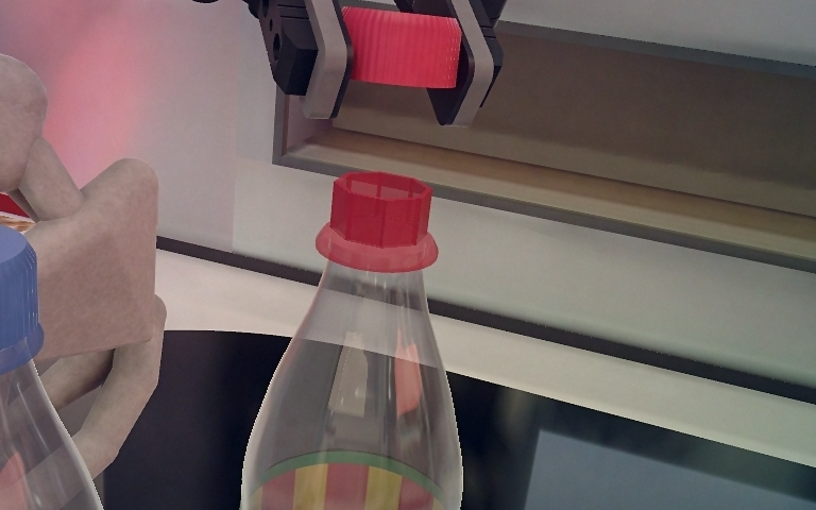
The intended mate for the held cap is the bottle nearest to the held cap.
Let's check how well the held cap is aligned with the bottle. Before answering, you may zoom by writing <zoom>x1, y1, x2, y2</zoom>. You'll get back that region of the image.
<zoom>210, 0, 550, 340</zoom>
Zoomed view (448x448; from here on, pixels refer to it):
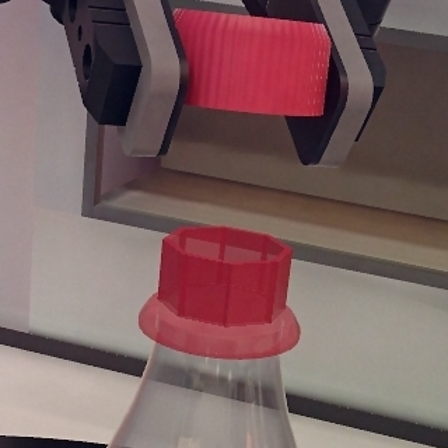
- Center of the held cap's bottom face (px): (241, 105)
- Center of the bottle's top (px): (228, 244)
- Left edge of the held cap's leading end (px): (159, 97)
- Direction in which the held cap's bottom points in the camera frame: [-0.10, 0.96, 0.25]
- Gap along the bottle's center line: 26 mm
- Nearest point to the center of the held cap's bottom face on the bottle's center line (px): (242, 107)
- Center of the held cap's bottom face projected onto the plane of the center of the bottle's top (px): (227, 241)
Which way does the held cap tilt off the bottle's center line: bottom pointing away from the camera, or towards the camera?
Towards
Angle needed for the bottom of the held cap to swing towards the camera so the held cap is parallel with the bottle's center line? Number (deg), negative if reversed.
-6.2
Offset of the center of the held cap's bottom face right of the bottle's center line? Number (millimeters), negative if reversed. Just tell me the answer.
0
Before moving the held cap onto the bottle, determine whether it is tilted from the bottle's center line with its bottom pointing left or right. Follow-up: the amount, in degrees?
Right, 0.3°
